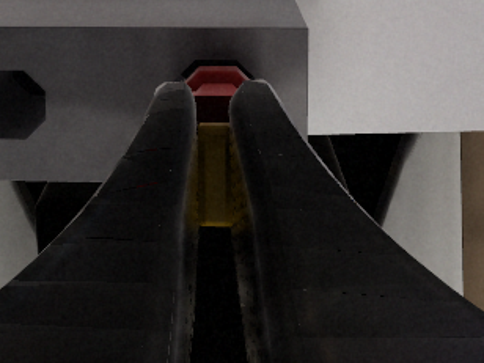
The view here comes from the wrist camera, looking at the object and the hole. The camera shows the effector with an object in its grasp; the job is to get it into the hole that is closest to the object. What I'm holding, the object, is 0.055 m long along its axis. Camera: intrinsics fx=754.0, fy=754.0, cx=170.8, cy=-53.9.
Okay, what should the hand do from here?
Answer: Tilt the object's back end 10° away from the camera, pivoting on its leading end. Then slide it straight in.

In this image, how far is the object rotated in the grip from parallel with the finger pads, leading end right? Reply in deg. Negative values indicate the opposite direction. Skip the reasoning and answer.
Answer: 1

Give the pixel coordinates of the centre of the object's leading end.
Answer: (218, 109)

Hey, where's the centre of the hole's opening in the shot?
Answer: (216, 107)

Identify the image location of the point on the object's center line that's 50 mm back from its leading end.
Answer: (215, 170)

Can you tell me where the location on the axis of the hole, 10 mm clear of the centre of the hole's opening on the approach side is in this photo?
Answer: (215, 124)

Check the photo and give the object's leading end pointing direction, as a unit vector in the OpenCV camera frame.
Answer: [0.07, 0.04, 1.00]

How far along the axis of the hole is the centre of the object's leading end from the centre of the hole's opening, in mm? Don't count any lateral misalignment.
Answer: 3.1 mm

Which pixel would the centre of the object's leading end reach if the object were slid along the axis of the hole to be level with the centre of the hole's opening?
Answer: (218, 104)

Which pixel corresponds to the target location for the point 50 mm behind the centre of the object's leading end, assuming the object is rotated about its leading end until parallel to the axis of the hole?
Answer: (216, 226)
